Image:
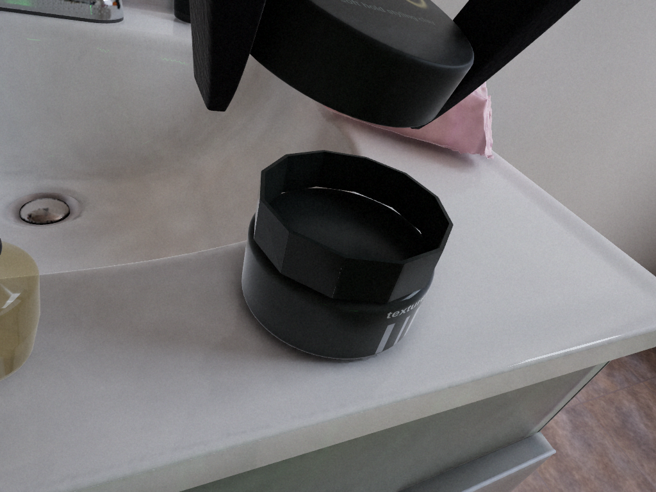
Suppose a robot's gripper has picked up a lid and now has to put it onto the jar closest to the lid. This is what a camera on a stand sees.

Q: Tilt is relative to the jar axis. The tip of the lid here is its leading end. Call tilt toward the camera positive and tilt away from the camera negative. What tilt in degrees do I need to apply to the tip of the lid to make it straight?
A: +7°
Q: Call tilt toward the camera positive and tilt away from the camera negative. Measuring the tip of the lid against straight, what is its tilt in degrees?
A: -7°
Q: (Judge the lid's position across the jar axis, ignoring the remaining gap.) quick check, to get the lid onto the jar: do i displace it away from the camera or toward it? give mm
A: toward the camera, 17.6 mm
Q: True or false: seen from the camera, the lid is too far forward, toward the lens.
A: False
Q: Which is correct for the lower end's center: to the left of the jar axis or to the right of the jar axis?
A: Left
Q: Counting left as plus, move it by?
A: -18.2 mm
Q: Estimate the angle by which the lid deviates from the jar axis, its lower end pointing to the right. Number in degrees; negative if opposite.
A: -13
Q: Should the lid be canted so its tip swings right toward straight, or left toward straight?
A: Right
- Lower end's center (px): (337, 51)
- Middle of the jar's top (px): (357, 197)
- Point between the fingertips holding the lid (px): (323, 98)
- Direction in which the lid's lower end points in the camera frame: [-0.42, 0.61, 0.67]
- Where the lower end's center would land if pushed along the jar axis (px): (312, 160)
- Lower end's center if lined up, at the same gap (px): (392, 83)
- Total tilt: 15°
